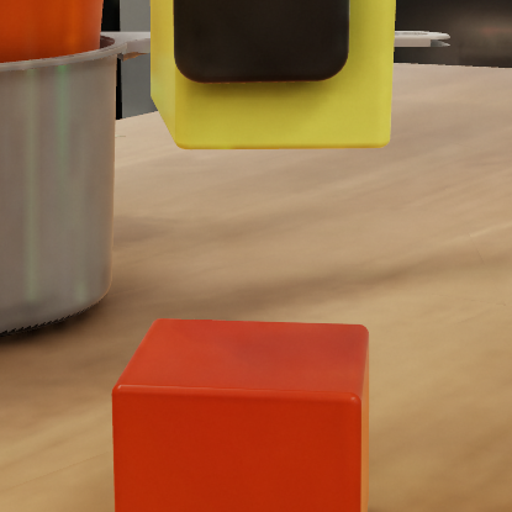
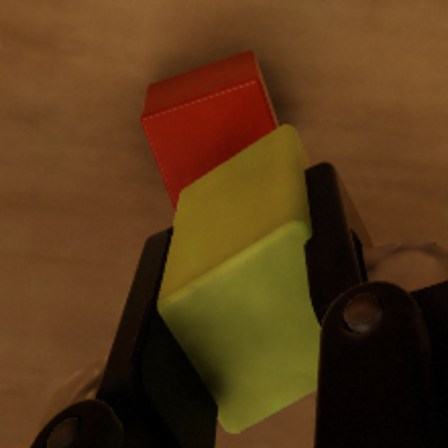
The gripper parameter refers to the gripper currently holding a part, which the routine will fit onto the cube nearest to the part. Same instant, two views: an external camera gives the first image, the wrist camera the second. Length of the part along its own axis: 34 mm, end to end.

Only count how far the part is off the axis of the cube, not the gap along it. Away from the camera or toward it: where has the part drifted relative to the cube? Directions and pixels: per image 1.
Away from it
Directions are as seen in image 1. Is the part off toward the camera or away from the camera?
away from the camera
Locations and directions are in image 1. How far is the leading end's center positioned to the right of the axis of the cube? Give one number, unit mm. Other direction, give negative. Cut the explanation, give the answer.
3
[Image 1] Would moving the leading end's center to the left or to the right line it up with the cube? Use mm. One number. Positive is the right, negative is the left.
-3
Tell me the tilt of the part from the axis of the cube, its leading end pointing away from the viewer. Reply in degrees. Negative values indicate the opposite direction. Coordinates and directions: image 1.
7
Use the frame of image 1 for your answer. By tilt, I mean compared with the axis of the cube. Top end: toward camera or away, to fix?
away
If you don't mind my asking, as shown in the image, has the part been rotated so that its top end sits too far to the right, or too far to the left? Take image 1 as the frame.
Its top end sits 2° too far to the right.
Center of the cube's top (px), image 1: (246, 351)
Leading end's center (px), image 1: (262, 124)
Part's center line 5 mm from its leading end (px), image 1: (263, 89)
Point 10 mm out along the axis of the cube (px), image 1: (245, 281)
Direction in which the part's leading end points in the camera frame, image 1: [0.01, 0.95, 0.30]
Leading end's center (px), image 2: (262, 209)
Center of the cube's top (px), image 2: (219, 153)
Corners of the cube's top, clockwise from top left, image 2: (137, 119), (258, 76), (298, 186), (180, 228)
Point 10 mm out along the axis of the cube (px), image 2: (220, 170)
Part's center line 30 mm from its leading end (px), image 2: (263, 315)
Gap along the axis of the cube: 31 mm
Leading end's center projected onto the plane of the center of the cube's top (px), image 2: (251, 150)
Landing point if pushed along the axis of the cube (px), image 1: (266, 335)
